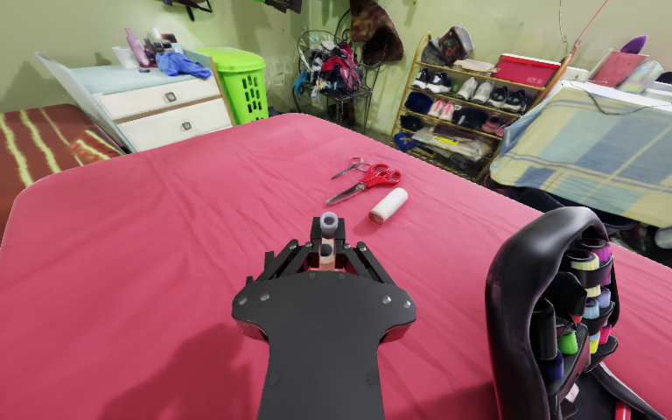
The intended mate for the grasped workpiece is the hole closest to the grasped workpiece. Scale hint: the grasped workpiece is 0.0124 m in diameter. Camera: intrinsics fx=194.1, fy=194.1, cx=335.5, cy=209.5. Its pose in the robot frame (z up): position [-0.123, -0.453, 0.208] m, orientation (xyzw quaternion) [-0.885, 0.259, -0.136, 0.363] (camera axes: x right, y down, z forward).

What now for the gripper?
Swing the grasped workpiece's upper end 19° away from the camera, pivoting on its lower end. Move the grasped workpiece 2.5 mm left. Then guide it straight in.
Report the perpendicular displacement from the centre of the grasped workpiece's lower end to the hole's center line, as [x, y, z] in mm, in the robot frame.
[-2.2, 1.3, 0.0]
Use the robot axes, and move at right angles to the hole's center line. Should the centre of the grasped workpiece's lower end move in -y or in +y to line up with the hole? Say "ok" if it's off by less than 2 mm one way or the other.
ok
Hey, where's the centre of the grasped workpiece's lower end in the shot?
(328, 232)
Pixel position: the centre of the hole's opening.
(324, 249)
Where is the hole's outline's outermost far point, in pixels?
(325, 243)
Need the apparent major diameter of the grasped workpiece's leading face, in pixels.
16 px
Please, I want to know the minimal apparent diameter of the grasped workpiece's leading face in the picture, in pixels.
15 px
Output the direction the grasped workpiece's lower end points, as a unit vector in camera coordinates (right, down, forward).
[-0.05, 0.44, 0.90]
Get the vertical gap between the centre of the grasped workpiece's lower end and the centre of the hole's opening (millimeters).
24.4 mm
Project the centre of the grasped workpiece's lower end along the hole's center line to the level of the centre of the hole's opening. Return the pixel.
(327, 249)
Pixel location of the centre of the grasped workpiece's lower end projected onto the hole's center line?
(325, 232)
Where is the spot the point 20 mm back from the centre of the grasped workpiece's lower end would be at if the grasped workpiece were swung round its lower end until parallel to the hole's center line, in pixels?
(329, 214)
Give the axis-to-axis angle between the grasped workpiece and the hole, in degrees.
19°
